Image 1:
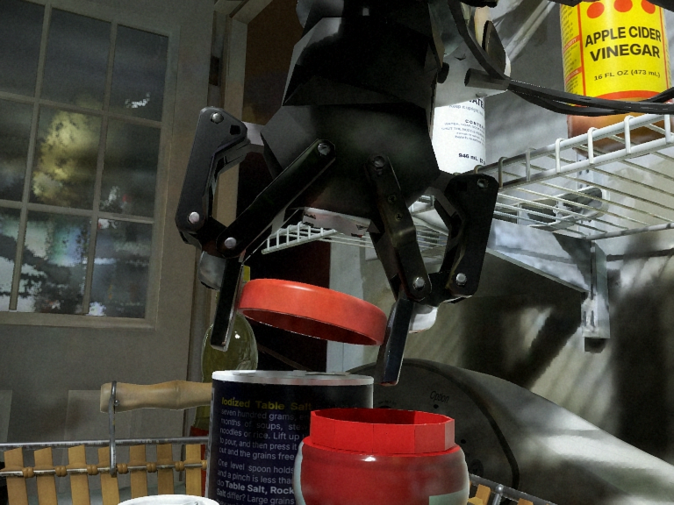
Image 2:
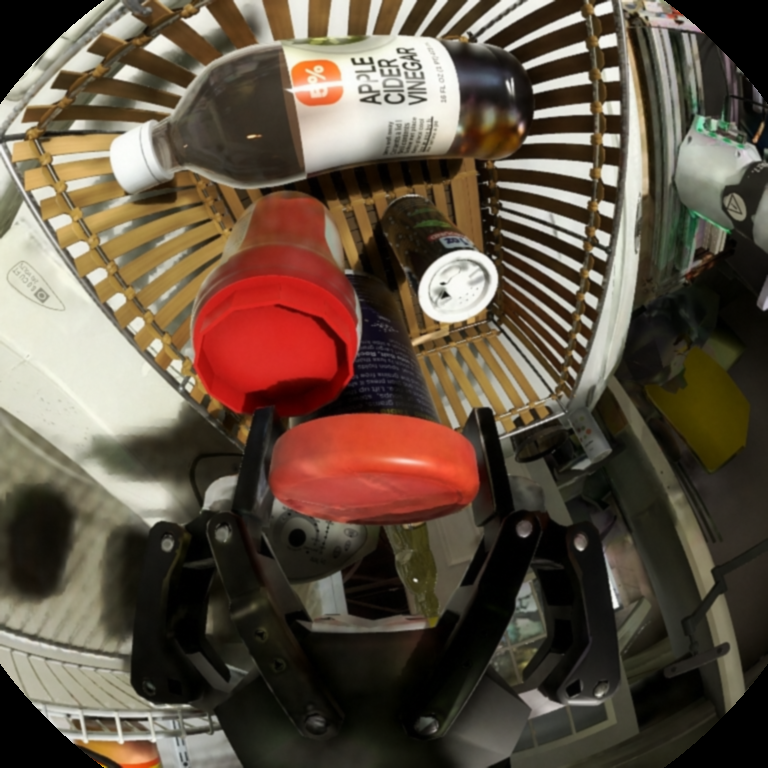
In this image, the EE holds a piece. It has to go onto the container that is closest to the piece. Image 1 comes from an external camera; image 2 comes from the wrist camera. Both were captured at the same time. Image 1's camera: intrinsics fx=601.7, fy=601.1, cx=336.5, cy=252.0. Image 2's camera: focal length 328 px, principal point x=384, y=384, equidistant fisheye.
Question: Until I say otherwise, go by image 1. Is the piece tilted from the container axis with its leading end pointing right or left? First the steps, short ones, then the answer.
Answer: Leading end at x=309, y=328
10 mm back along its center line: x=314, y=306
If it were straight, that would be at x=310, y=305
The difference has a component of 4.2 px right
At about 2.27 px/mm, that's 4.2 / 2.27 = 1.9 mm
Its back end leans asin(1.9 / 10) = 11° that way, so its leading end points left
Answer: Left
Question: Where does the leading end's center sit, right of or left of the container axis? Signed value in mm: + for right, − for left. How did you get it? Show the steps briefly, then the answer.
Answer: Leading end at x=309, y=328, container at x=381, y=415
Gap along the axis ≈ 34.3 mm
Pushed straight on, it lands at x=305, y=409
Its miss has a component of 75.6 px left
Scale that way ≈ 2.39 px/mm
Offset = 75.6 / 2.39 = 31.6 mm
Answer: -31.6
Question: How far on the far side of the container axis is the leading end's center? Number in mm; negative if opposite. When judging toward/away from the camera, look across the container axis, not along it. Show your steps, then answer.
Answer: Image 1: leading end at x=309, y=328, container at x=381, y=415
Image 2: leading end at x=374, y=465, container at x=273, y=370
Let g be the gap along the axis, d the offset away from image 1's camera, and s the offset to the right in image 1
s ≈ -31.6 mm
In image 1 it looks 35.1 mm out along the axis: 0.99 g + 0.1 d + 0.01 s = 35.1
In image 2 it looks 28.7 mm out along the axis: 0.71 g + 0.69 d + 0.11 s = 28.7
Solving: g = 34.7 mm, d = 11.0 mm
Answer: 11.0
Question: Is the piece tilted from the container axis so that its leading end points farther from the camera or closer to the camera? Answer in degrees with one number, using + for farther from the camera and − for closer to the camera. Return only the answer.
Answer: -5
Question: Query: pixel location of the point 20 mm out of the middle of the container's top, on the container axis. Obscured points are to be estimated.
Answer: x=382, y=365
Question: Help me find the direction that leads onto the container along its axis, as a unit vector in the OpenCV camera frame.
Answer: [-0.04, 0.99, -0.16]
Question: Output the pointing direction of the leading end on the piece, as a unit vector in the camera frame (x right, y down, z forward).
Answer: [-0.22, 0.94, -0.24]
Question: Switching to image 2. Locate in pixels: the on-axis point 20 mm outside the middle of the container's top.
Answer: x=271, y=415
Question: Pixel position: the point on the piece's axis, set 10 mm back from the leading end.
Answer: x=373, y=494
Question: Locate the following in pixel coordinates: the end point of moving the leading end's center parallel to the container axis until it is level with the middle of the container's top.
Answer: x=358, y=386
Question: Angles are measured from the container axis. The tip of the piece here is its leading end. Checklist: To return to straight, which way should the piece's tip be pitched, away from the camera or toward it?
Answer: The tip should be pitched 5° away from the camera.
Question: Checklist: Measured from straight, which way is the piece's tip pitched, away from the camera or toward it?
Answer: The tip is pitched 5° toward the camera.
